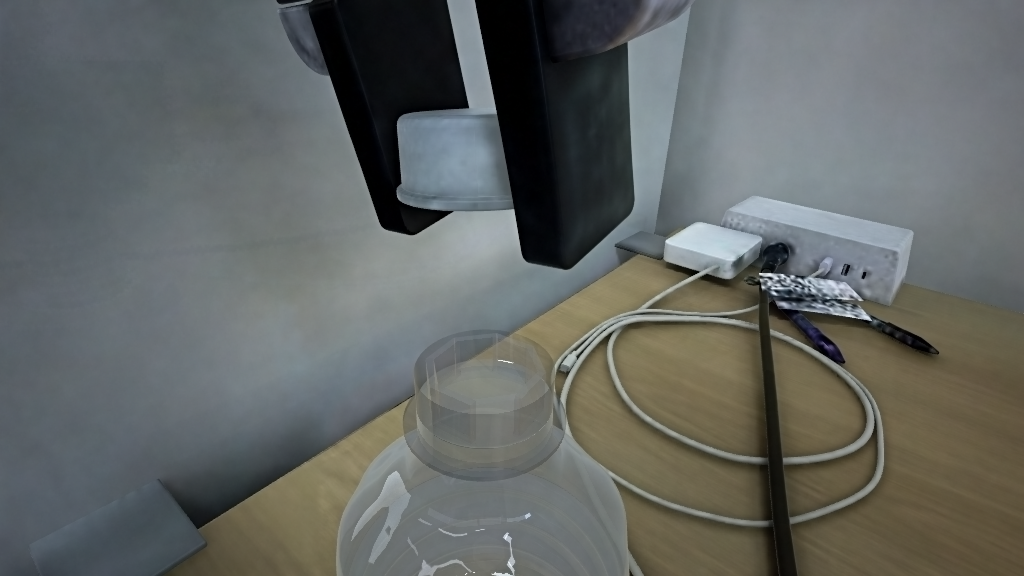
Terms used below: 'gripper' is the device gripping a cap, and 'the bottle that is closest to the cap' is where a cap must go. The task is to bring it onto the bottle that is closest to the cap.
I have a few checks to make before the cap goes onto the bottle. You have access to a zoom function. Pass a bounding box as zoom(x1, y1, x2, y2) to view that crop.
zoom(190, 10, 700, 520)
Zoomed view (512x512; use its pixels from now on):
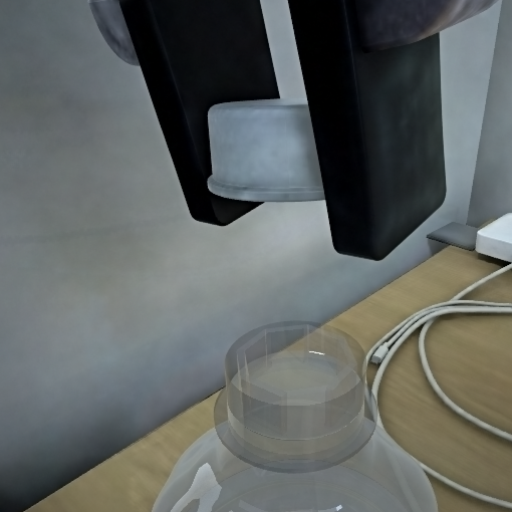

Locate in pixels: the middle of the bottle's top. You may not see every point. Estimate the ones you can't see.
(296, 356)

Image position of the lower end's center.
(300, 182)

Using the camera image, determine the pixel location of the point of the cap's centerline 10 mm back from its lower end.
(297, 116)

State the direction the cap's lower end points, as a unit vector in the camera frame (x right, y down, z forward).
[0.04, 0.93, 0.36]

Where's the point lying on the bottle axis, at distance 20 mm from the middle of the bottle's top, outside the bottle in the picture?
(295, 255)

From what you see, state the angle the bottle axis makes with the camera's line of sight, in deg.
54.0

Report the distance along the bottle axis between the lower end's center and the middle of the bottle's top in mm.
31 mm

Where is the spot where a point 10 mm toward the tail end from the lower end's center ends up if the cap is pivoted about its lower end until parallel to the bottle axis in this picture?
(300, 117)

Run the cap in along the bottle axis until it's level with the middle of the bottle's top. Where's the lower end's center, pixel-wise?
(300, 342)

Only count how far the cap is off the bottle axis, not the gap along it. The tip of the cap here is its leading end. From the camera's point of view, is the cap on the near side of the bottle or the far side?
The far side.

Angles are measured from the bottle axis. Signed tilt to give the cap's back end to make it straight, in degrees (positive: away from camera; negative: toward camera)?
-6.4°

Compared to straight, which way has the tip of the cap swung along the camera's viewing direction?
Toward the camera

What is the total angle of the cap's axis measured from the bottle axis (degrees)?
7.1
